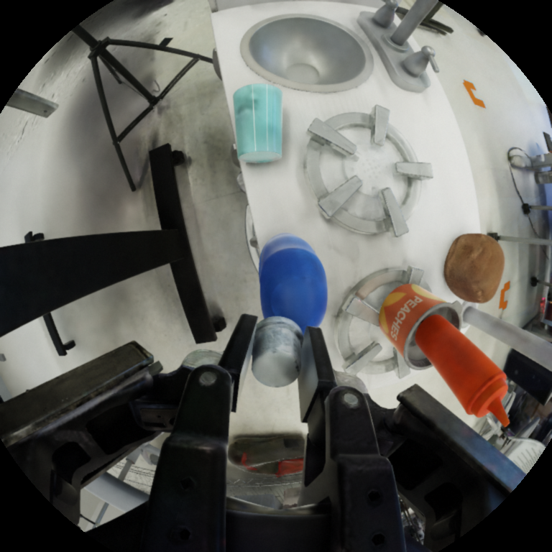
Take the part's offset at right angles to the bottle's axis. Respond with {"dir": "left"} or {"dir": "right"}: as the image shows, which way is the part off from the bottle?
{"dir": "left"}
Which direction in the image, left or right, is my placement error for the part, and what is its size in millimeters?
Left, 11.9 mm
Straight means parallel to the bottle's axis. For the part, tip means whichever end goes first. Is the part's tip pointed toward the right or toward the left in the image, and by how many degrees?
Toward the right, 2°
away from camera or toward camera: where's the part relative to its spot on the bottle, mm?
away from camera, 8.3 mm
